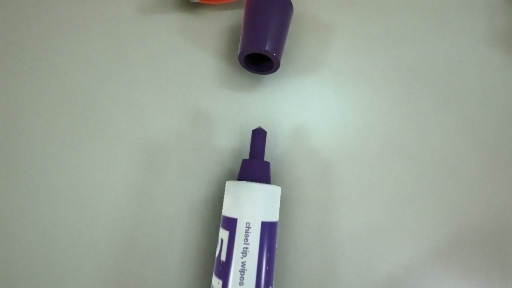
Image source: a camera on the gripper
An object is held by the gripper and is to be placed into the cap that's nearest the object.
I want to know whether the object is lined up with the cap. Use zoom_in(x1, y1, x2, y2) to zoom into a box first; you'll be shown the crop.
zoom_in(170, 50, 380, 260)
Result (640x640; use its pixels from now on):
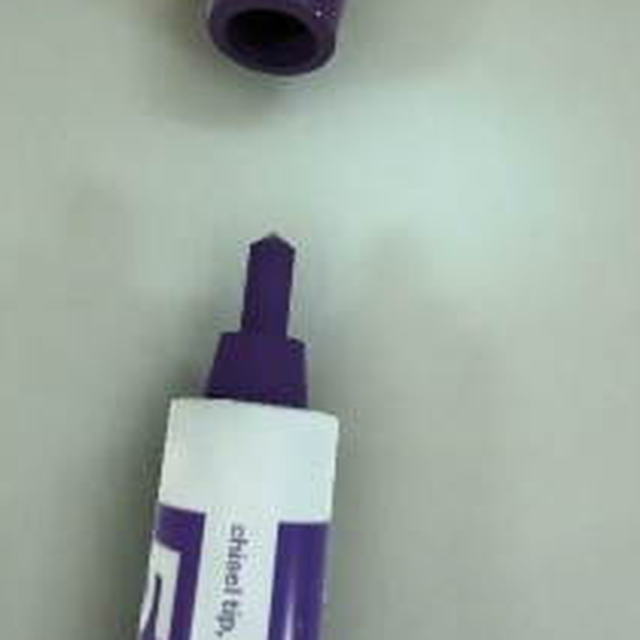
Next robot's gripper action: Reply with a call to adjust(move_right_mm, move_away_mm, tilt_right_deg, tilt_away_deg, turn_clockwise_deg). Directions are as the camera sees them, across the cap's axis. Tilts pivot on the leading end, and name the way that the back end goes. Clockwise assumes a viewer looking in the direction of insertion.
adjust(-4.4, 1.2, -4, 1, 0)
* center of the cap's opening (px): (270, 40)
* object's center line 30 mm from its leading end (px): (242, 521)
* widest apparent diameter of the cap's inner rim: 95 px
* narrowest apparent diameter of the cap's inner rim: 56 px
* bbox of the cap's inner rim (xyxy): [224, 8, 317, 67]
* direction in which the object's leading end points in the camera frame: [0.11, -0.97, 0.24]
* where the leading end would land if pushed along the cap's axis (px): (308, 41)
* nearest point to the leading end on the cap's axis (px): (233, 226)
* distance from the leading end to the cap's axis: 4.6 mm
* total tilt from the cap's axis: 3.9°
